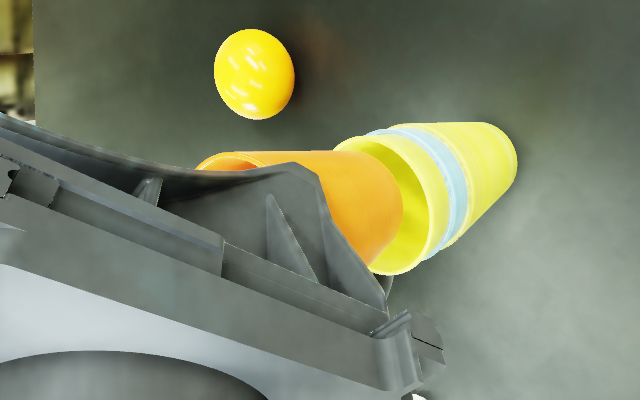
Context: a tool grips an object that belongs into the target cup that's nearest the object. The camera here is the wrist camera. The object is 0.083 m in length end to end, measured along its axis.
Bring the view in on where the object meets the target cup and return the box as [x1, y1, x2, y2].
[190, 50, 490, 350]
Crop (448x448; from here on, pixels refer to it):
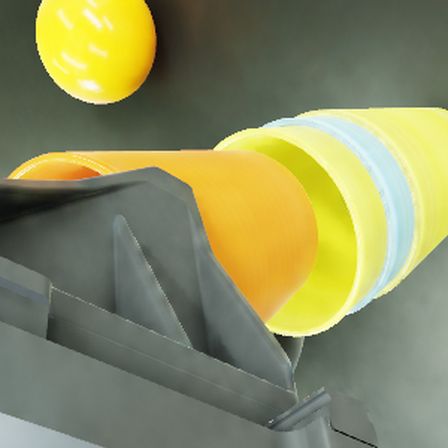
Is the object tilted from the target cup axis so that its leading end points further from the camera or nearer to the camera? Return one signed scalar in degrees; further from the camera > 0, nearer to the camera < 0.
8
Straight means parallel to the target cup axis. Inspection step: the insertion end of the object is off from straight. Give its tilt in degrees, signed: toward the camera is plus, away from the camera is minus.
-8°
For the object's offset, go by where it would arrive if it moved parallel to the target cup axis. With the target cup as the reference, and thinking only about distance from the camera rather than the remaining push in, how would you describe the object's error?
Closer to the camera than the target
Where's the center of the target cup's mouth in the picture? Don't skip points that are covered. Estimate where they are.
(270, 235)
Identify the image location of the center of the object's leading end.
(250, 227)
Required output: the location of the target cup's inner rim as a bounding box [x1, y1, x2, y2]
[198, 136, 356, 330]
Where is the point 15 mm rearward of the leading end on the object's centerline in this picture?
(225, 237)
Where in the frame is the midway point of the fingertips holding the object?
(159, 187)
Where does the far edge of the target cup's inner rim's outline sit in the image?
(207, 260)
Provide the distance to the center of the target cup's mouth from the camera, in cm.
27.2 cm
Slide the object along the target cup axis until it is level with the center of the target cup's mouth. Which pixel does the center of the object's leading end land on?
(272, 218)
